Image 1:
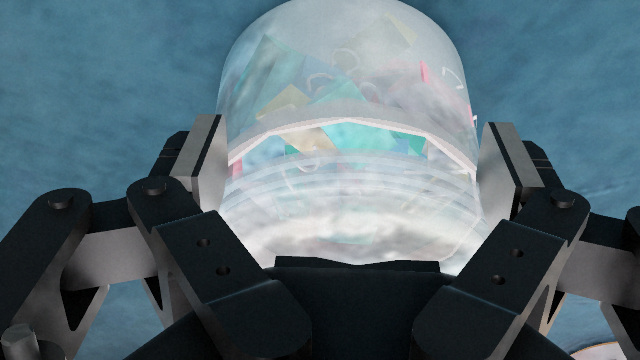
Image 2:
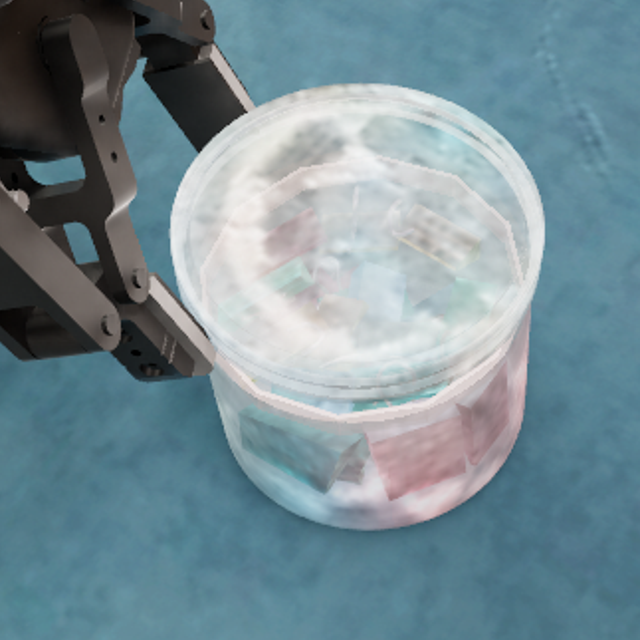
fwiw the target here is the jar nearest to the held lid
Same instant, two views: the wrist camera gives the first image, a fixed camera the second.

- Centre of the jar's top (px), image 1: x=343, y=216
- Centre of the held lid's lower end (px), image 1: x=348, y=246
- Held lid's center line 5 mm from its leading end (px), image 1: x=348, y=259
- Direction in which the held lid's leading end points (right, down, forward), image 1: [0.03, -0.80, 0.60]
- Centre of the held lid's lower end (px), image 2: x=356, y=247
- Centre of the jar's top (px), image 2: x=360, y=279
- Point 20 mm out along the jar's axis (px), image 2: x=355, y=234
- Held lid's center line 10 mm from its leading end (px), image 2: x=356, y=225
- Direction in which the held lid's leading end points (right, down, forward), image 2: [0.04, 0.53, 0.85]
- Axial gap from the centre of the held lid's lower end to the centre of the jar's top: 12.5 mm
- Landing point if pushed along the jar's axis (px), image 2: x=359, y=275
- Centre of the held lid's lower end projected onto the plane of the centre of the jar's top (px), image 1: x=347, y=216

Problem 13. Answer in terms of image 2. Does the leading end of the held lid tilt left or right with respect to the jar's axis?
Left

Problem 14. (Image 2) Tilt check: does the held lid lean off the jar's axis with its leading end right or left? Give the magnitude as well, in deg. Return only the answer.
3.2° left

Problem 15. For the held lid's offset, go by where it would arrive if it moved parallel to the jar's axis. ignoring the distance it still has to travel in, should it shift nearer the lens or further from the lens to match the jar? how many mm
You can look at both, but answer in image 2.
nearer the lens, 1.5 mm

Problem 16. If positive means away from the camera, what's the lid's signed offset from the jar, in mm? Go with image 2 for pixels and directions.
+1.5 mm

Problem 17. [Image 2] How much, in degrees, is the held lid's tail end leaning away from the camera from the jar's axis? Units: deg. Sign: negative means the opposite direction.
-1.4

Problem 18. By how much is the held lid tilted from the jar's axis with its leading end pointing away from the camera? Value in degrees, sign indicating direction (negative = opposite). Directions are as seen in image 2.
1.4

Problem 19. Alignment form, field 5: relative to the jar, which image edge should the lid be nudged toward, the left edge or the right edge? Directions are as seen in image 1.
Left edge

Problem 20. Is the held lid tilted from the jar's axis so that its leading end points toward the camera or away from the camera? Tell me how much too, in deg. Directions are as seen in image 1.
3.4° toward

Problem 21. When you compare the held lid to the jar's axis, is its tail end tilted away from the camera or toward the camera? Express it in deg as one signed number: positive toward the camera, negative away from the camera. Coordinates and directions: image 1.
-3.4
